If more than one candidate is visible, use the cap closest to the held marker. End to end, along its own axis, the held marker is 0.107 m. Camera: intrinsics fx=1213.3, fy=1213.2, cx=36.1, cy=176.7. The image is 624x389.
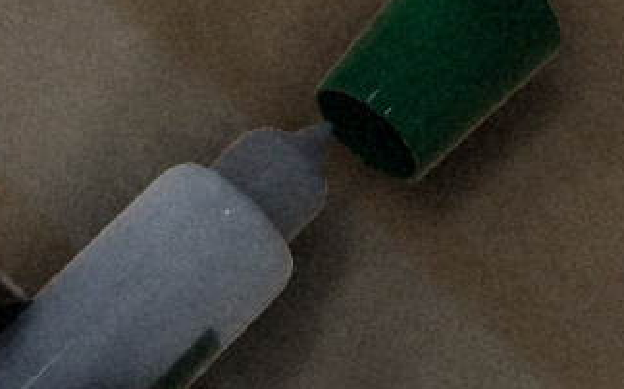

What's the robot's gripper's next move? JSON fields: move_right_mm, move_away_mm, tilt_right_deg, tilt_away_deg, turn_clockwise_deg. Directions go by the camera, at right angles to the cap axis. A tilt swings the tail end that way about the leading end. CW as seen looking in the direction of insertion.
{"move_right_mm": 3.6, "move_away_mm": 1.8, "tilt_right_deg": 1, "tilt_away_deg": 4, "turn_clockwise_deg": 0}
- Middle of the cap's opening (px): [365, 134]
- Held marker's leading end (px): [329, 124]
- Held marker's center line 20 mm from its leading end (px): [204, 248]
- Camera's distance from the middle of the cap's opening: 13.9 cm
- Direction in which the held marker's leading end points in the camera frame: [0.71, -0.67, 0.21]
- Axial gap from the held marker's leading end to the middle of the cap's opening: 2.6 mm
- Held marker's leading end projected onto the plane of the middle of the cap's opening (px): [345, 108]
